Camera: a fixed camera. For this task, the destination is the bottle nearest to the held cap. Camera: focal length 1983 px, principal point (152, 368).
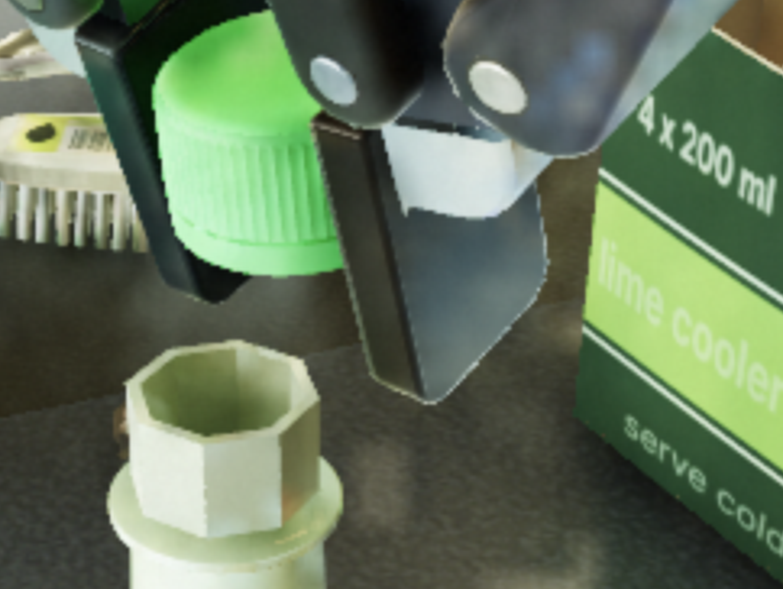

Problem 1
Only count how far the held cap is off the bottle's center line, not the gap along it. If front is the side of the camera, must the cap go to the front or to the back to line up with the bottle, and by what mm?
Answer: To the back, 1.8 mm.

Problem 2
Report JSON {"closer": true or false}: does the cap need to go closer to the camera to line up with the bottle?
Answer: {"closer": false}

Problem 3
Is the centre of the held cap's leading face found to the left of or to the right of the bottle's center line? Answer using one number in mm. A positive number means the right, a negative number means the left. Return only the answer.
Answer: 8.5

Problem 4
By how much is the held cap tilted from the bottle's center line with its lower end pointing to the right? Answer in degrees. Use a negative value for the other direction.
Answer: 6

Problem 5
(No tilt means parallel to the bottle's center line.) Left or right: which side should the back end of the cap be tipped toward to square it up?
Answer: Right

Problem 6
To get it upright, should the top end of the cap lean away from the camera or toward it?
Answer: away
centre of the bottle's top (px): (220, 389)
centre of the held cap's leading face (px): (300, 202)
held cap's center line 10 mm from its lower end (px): (290, 116)
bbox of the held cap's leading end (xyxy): [172, 135, 429, 276]
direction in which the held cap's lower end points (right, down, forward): [0.14, 0.79, 0.59]
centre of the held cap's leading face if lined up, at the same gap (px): (216, 195)
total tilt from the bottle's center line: 7°
